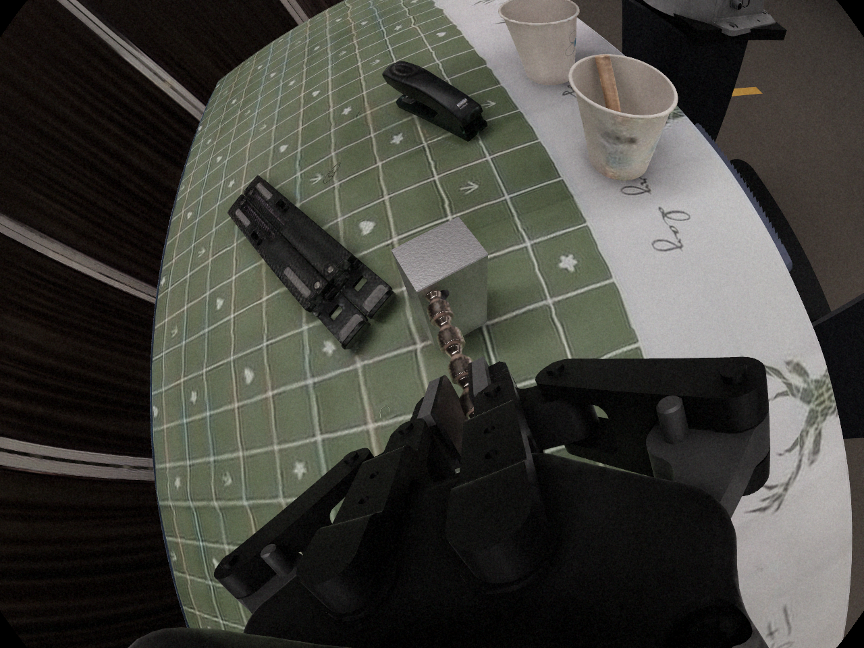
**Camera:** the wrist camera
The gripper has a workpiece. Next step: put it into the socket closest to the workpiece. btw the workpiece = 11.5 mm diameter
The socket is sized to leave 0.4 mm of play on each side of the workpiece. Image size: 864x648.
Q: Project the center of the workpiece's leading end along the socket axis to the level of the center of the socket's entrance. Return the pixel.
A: (431, 292)
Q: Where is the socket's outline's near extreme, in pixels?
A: (435, 293)
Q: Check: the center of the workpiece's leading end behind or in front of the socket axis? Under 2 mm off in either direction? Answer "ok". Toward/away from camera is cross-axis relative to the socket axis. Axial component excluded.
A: in front
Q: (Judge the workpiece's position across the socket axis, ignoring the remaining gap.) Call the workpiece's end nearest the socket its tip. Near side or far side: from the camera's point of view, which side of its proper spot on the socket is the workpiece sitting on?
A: Near side
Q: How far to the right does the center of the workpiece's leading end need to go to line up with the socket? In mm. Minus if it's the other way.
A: 1.6
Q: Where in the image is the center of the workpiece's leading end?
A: (432, 294)
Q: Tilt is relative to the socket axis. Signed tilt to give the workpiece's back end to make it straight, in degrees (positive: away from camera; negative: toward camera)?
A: +9.8°
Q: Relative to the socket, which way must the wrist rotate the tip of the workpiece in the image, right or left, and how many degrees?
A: Left, 8.7 degrees
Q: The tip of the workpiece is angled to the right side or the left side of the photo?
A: It is angled to the right side.
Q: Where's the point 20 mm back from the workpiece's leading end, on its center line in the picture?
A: (445, 326)
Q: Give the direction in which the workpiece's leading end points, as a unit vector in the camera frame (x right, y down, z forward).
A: [-0.29, -0.79, 0.54]
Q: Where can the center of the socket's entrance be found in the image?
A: (438, 297)
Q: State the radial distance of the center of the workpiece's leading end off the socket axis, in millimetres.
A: 9.4 mm
